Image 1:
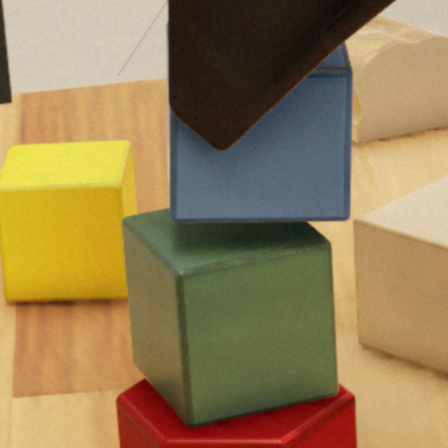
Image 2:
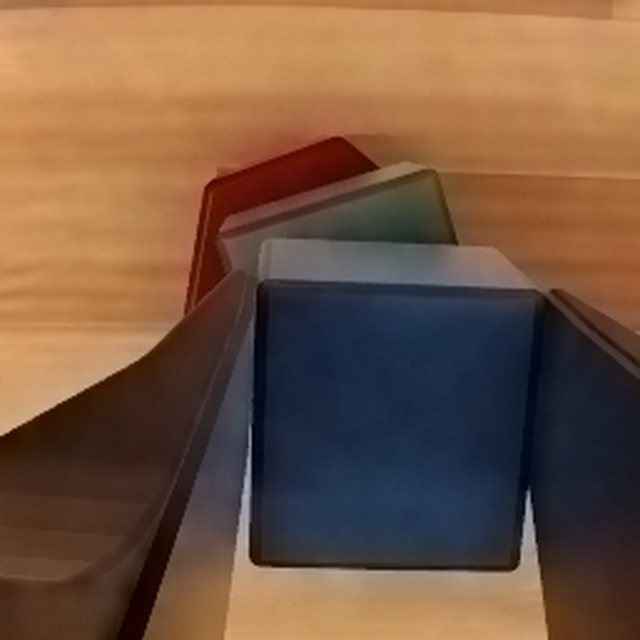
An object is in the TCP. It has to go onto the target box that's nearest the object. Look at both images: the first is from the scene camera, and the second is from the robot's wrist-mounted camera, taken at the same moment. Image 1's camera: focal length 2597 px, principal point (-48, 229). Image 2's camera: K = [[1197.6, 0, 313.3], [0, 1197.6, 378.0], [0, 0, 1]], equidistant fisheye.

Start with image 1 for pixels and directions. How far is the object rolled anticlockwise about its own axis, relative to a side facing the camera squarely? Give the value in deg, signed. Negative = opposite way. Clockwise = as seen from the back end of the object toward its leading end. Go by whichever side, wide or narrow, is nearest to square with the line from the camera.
3
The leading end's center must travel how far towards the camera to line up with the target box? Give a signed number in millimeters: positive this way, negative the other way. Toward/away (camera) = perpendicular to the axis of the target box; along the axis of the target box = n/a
2.0
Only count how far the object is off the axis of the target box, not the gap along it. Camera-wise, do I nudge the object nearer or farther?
nearer
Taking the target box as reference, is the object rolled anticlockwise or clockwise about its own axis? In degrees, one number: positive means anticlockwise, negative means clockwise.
-19
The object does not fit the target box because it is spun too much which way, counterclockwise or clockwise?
clockwise
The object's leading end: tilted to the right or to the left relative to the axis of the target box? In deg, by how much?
Left, 4°
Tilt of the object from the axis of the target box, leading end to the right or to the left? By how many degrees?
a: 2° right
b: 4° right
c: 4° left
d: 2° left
c
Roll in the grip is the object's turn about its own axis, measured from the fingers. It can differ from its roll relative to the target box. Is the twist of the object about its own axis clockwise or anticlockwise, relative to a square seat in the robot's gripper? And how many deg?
Anticlockwise, 1°
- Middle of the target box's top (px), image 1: (224, 227)
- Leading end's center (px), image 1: (256, 192)
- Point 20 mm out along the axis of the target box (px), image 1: (216, 120)
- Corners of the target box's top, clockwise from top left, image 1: (118, 215), (268, 184), (334, 240), (175, 273)
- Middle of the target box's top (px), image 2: (358, 309)
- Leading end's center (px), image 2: (375, 364)
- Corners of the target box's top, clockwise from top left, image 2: (211, 234), (437, 164), (500, 382), (281, 449)
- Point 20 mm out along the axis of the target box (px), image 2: (371, 336)
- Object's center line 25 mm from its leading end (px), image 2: (392, 428)
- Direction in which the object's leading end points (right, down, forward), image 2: [-0.02, -0.27, 0.96]
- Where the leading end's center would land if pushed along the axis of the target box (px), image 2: (371, 356)
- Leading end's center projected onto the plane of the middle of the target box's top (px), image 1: (257, 221)
